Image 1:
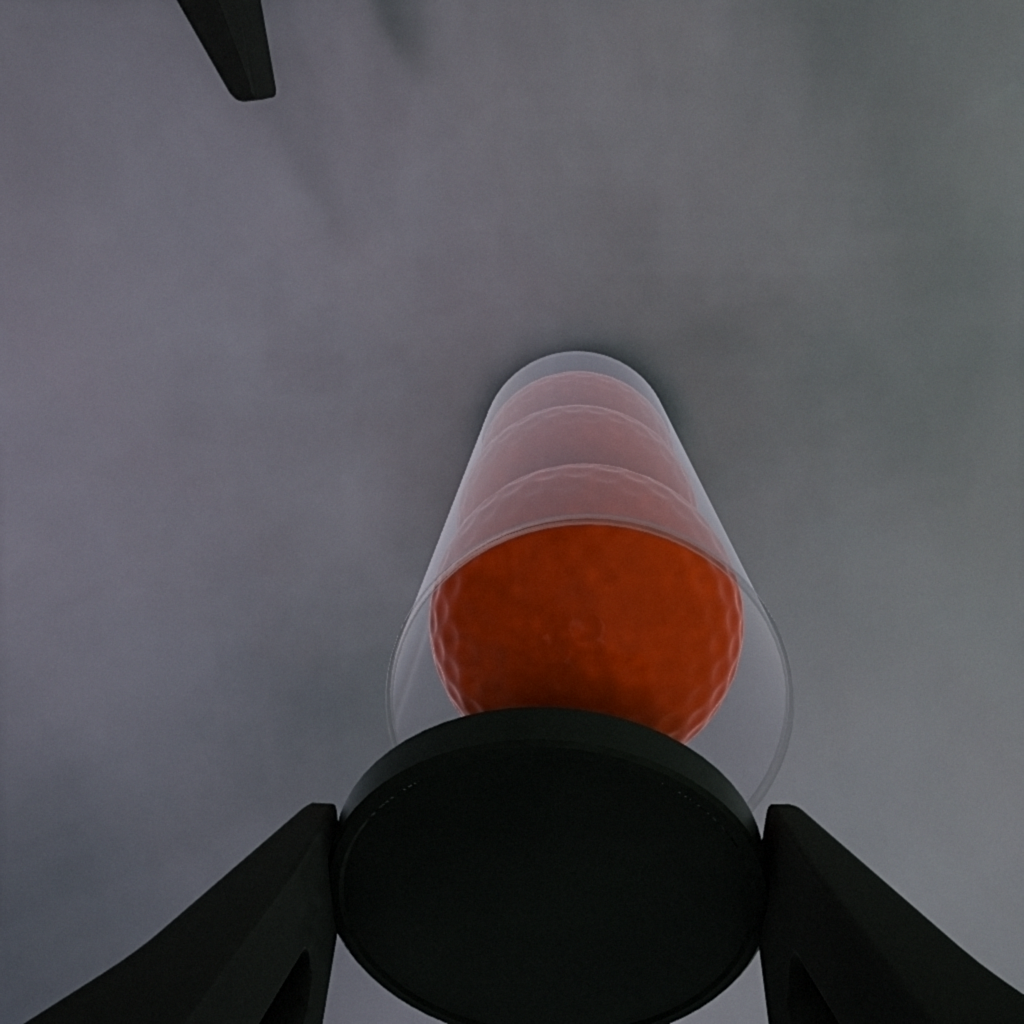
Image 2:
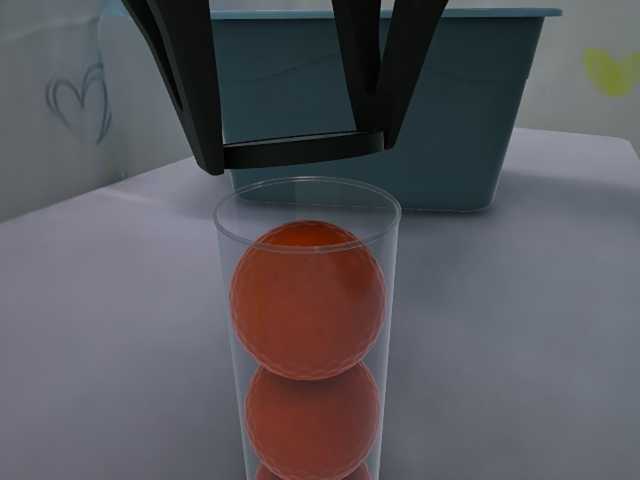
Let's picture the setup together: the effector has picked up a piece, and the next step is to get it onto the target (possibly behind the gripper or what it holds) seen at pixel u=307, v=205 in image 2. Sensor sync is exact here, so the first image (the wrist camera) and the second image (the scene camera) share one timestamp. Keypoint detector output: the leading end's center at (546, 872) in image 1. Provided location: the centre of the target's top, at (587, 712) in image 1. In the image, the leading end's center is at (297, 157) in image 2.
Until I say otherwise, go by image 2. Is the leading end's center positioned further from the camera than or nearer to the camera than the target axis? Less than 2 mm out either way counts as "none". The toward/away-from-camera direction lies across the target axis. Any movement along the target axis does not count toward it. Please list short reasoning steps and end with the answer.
Image 2: leading end at (297, 157), target at (307, 205)
Image 1: leading end at (546, 872), target at (587, 712)
Let g be the gap along the axis, d the offset away from image 2's camera, and s the offset to the right in image 2
s ≈ -2.4 mm
In image 2 it looks 13.1 mm out along the axis: 0.93 g + 0.37 d = 13.1
In image 1 it looks 17.1 mm out along the axis: 0.47 g + 0.78 d - 0.41 s = 17.1
Solving: g = 7.7 mm, d = 16.0 mm
=> further
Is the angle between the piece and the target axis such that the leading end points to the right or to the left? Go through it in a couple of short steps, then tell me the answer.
Leading end at (297, 157)
10 mm back along its center line: (292, 119)
If it were straight, that would be at (295, 119)
The difference has a component of 3.1 px to the left
At about 3.78 px/mm, that's 3.1 / 3.78 = 0.8 mm
Its back end leans asin(0.8 / 10) = 5° that way, so its leading end points to the right
=> right
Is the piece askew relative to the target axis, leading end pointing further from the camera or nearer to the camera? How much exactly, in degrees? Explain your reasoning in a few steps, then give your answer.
If it were straight, the piece would be seen about 74° from end-on
It's seen about 86° from end-on
Its back end leans 86 - 74 = 12° further from the camera, so its leading end points nearer to the camera
=> nearer, 12°
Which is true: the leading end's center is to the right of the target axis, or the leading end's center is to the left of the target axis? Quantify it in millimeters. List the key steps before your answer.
Leading end at (297, 157), target at (307, 205)
Gap along the axis ≈ 7.7 mm
Pushed straight on, it lands at (297, 184)
Its miss has a component of 9.1 px to the left
Scale that way ≈ 3.78 px/mm
Offset = 9.1 / 3.78 = 2.4 mm
=> left, 2.4 mm
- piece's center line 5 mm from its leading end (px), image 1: (545, 910)
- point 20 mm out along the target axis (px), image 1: (592, 815)
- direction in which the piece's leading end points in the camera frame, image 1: [0.06, -0.49, 0.87]
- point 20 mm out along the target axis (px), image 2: (305, 123)
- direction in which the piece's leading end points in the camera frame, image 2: [0.10, 0.96, 0.26]
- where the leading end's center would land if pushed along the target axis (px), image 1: (547, 830)
